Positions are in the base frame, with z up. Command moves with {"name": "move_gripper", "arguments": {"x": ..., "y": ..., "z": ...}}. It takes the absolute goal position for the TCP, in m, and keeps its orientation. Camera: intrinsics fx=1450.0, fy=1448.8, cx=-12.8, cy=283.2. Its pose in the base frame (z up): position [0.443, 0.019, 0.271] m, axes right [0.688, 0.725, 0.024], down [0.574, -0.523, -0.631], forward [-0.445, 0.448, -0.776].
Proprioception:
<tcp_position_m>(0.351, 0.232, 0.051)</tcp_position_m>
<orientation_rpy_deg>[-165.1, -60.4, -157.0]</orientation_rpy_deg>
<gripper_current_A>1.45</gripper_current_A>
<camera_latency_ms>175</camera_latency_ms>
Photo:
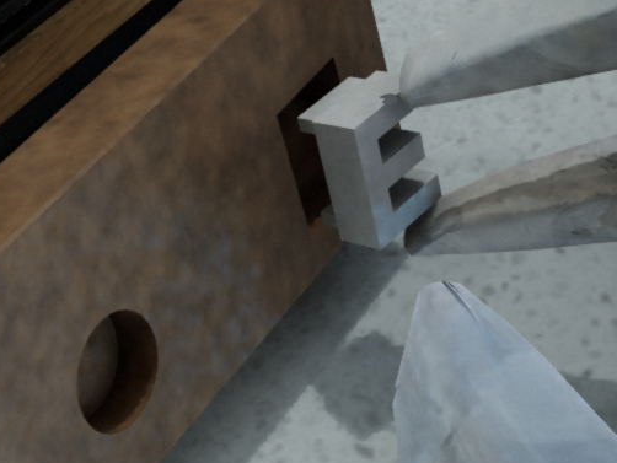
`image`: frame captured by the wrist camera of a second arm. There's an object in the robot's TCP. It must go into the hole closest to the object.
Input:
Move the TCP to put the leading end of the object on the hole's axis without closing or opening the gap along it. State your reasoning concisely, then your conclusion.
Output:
Now at (0.351, 0.232, 0.051)
Move by (0.000, 0.001, 0.000)
x: 0.351 + 0.000 = 0.351
y: 0.232 + 0.001 = 0.233
z: 0.051 + 0.000 = 0.051
Answer: {"name": "move_gripper", "arguments": {"x": 0.351, "y": 0.233, "z": 0.051}}
